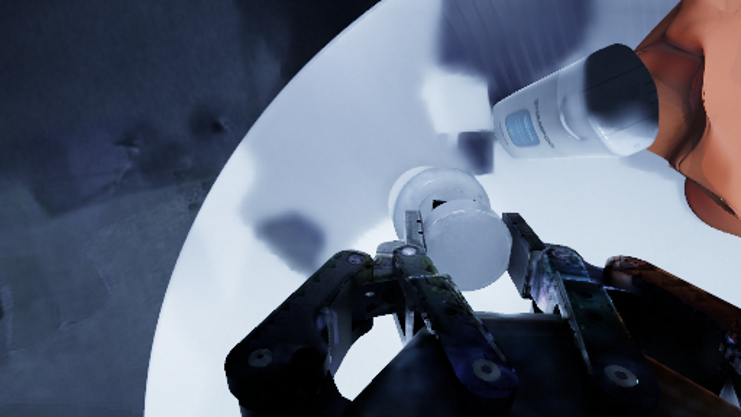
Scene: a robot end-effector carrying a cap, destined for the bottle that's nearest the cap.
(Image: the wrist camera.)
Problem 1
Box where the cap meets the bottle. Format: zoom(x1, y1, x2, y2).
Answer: zoom(370, 150, 520, 300)
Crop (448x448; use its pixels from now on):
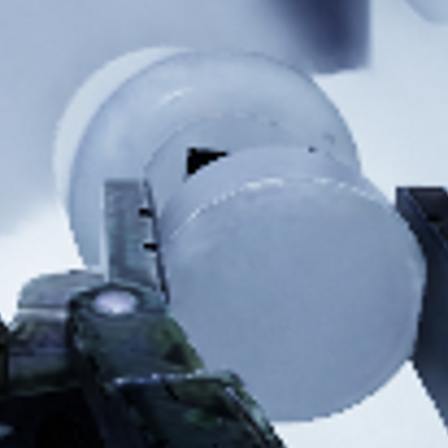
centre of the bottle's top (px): [242, 216]
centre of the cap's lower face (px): [267, 256]
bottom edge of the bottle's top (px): [240, 310]
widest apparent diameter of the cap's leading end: 241 px
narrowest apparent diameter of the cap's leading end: 209 px
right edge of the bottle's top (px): [339, 216]
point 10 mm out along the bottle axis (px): [256, 226]
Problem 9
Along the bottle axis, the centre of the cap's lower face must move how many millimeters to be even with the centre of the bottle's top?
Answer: Hard to tell at this size: about 8 to 28 mm. A closer look would help.
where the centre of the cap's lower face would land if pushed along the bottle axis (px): [247, 240]
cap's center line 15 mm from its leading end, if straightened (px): [293, 277]
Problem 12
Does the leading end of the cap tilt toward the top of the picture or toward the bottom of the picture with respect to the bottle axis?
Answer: up
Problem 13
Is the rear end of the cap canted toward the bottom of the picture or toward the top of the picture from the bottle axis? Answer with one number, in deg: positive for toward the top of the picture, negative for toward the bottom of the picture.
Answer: -15
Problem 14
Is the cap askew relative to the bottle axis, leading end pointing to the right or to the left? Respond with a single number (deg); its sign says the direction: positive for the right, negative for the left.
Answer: 3
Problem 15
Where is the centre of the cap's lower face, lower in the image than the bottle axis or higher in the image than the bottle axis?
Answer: lower
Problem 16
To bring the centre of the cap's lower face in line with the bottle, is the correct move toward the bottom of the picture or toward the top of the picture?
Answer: up
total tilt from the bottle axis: 16°
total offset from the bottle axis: 4.1 mm
